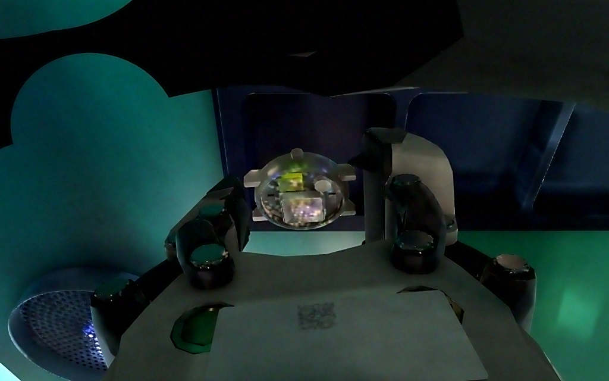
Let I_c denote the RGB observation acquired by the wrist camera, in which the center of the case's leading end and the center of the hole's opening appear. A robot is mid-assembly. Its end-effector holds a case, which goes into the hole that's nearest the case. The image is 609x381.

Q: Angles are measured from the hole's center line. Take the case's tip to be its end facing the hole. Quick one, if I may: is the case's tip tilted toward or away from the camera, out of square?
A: Toward
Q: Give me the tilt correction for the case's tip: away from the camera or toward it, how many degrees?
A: Away from the camera, 8°
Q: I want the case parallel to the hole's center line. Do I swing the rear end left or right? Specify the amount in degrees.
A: 0 deg
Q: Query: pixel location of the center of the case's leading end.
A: [301, 183]
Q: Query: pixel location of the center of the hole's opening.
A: [317, 160]
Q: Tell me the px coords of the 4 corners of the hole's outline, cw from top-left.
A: [240, 93], [397, 93], [380, 215], [252, 215]
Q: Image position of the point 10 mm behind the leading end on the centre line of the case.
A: [301, 202]
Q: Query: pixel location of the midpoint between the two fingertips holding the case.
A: [301, 192]
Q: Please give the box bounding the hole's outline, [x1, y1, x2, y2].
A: [240, 93, 397, 215]
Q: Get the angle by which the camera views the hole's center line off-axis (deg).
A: 34 deg
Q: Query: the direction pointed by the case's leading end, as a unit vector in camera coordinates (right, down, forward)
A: [-0.01, -0.72, 0.69]
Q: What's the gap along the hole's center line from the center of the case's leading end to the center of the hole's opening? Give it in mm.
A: 17 mm
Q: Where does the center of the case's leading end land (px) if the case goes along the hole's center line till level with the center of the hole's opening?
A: [301, 160]
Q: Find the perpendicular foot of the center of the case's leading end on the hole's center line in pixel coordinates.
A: [318, 184]
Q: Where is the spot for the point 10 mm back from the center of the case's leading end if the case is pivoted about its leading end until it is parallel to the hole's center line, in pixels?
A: [301, 199]
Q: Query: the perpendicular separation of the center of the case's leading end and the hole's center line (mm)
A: 7 mm
